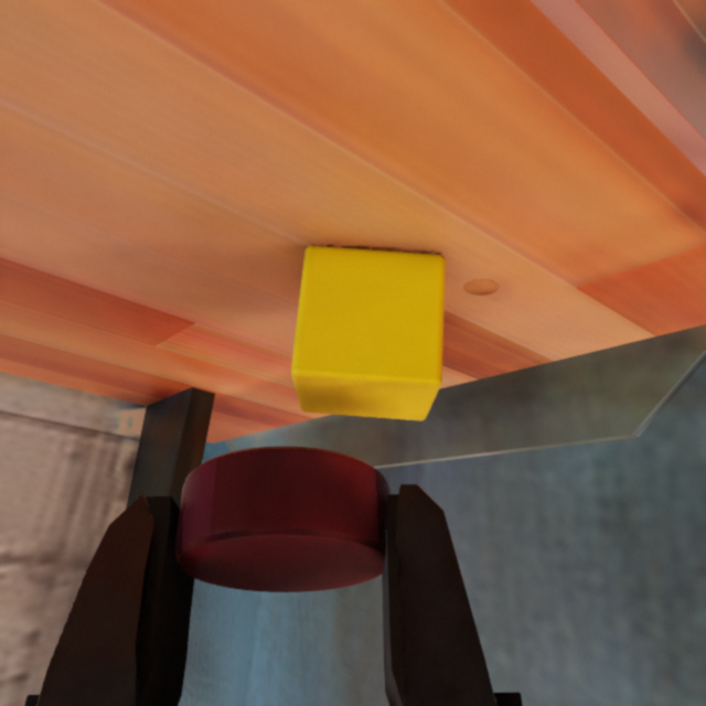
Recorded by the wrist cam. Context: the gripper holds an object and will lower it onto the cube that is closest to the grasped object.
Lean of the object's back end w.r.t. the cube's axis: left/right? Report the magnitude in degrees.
Right, 5°
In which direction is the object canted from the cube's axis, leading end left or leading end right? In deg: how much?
Left, 5°
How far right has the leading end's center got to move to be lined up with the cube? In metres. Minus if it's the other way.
+0.0144
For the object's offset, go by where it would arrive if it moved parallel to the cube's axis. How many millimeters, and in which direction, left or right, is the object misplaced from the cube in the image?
14.4 mm, left
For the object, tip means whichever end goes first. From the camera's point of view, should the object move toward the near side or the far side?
Toward the near side.
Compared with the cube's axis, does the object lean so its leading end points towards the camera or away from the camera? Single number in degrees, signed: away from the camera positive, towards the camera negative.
+14
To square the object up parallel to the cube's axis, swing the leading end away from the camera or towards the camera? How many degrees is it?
Towards, 14°
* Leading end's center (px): (288, 486)
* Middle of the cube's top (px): (364, 400)
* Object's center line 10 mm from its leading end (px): (286, 534)
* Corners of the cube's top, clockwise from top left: (290, 374), (442, 385), (424, 422), (300, 412)
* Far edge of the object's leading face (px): (290, 520)
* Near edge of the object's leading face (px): (284, 442)
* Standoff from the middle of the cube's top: 0.0192 m
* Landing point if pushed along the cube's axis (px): (298, 397)
